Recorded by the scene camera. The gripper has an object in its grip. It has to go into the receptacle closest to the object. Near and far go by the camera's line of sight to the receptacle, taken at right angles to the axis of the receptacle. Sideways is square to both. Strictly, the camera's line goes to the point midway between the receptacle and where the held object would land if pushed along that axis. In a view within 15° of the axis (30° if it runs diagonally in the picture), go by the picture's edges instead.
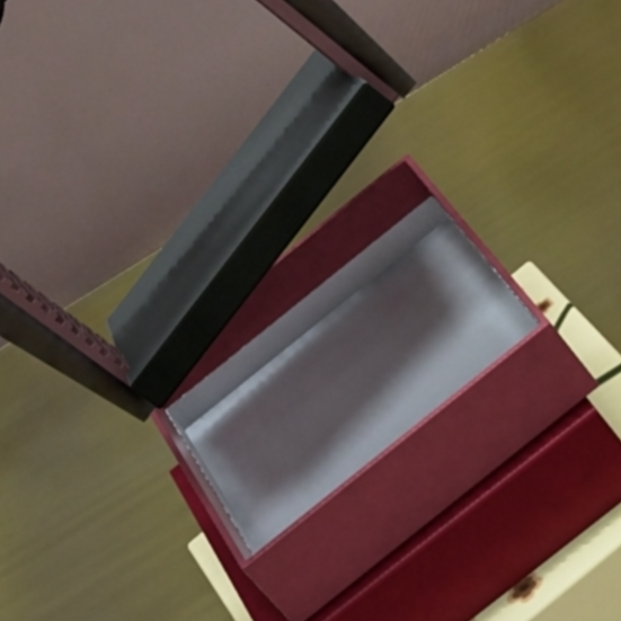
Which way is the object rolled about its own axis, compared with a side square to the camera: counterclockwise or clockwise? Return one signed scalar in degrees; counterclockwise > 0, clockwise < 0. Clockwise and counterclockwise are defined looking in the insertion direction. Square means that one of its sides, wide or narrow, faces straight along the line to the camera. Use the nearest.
-3
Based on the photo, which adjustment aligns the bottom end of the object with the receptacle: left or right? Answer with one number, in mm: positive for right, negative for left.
-5.0
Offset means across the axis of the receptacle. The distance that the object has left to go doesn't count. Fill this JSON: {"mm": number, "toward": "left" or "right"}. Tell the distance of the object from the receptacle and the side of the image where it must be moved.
{"mm": 5.0, "toward": "left"}
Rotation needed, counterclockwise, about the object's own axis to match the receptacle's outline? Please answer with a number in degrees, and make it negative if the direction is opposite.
-4
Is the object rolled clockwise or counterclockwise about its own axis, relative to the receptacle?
Counterclockwise
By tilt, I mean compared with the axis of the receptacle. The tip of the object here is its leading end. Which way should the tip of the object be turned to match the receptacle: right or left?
Left
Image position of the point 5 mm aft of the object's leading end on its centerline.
(238, 217)
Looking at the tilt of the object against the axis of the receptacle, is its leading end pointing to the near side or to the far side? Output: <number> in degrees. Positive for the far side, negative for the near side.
-22
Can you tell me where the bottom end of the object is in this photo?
(257, 231)
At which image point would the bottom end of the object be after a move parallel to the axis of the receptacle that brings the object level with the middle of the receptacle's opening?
(344, 335)
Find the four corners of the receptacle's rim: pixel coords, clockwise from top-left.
(133, 377), (405, 158), (543, 323), (244, 562)
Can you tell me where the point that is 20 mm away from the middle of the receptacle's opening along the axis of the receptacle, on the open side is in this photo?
(278, 292)
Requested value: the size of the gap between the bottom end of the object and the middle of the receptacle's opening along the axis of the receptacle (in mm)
34.7 mm
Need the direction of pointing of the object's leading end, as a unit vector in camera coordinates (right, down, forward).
[0.79, 0.59, 0.18]
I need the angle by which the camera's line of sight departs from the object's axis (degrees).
80°
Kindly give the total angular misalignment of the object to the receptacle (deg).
25°
